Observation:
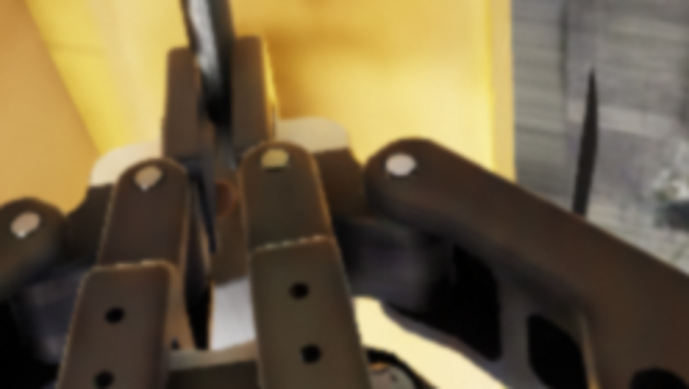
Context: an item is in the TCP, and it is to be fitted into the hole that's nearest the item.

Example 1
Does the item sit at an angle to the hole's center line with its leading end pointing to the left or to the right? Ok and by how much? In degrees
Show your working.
Leading end at [236, 160]
30 mm back along its center line: [211, 33]
If it were straight, that would be at [190, 45]
The difference has a component of 24.9 px to the right
At about 5.1 px/mm, that's 24.9 / 5.1 = 4.9 mm
Its tail end leans asin(4.9 / 30) = 9° that way, so its leading end points to the left
Answer: 9° left
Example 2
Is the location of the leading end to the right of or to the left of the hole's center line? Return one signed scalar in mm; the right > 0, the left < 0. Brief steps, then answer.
Leading end at [236, 160], hole at [211, 201]
Gap along the axis ≈ 11.3 mm
Pushed straight in, it lands at [252, 200]
Its miss has a component of 38.4 px to the right
Scale that way ≈ 4.65 px/mm
Offset = 38.4 / 4.65 = 8.3 mm
Answer: 8.3
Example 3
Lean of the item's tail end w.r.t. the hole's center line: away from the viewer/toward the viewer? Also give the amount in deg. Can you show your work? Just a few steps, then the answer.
If it were straight, the item would be seen about 51° from end-on
It's seen about 56° from end-on
Its tail end leans 56 - 51 = 5° away from the viewer, so its leading end points toward the viewer
Answer: 5° away
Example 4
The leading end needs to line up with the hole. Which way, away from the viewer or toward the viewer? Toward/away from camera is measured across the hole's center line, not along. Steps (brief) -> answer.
Leading end at [236, 160], hole at [211, 201]
Gap along the axis ≈ 11.3 mm
Pushed straight in, it lands at [252, 200]
Its miss has a component of 15.5 px toward the viewer
Scale that way ≈ 3.15 px/mm
Offset = 15.5 / 3.15 = 4.9 mm
Answer: Away
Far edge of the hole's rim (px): [205, 186]
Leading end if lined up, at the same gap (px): [194, 163]
